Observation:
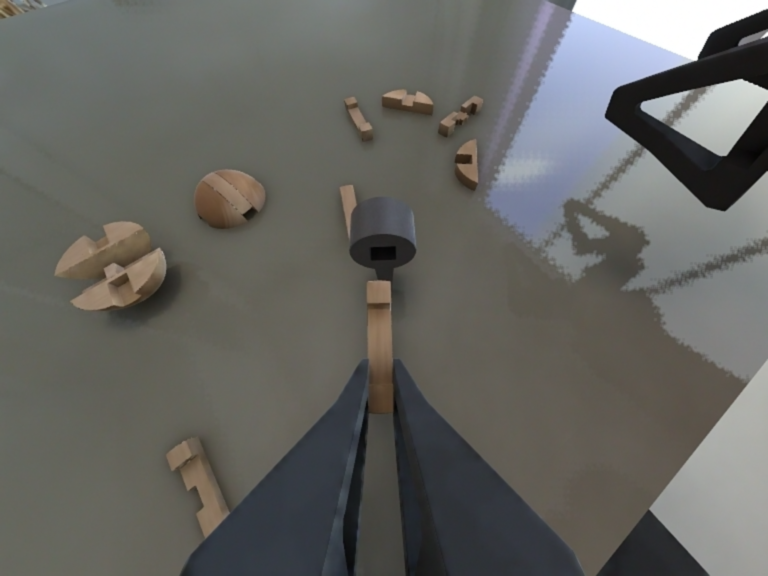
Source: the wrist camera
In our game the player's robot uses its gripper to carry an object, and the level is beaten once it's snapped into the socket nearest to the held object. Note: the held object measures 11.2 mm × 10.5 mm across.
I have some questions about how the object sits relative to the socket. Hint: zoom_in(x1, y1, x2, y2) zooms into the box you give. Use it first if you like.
zoom_in(270, 190, 440, 360)
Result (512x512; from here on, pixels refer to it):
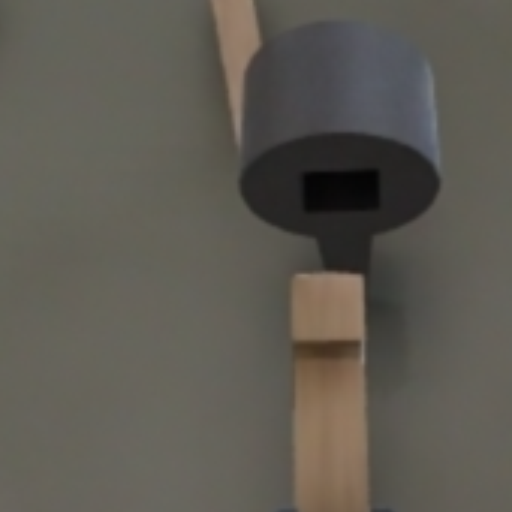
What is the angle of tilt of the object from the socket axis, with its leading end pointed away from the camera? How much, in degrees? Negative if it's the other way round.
-7.9
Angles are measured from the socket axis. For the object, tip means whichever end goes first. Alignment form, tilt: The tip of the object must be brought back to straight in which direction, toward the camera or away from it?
The tip must be brought back 7.9° away from the camera.
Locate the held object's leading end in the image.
(327, 276)
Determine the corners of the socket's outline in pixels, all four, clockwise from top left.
(296, 172), (380, 169), (380, 209), (303, 213)
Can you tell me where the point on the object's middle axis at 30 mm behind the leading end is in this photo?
(331, 466)
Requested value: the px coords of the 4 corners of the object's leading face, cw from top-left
(290, 267), (363, 265), (360, 285), (293, 286)
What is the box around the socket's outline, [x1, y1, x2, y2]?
[296, 169, 380, 213]
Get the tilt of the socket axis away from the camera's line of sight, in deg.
58.2°
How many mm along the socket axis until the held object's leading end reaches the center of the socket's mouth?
16 mm
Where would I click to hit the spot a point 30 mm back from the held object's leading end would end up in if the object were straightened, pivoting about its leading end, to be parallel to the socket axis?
(329, 462)
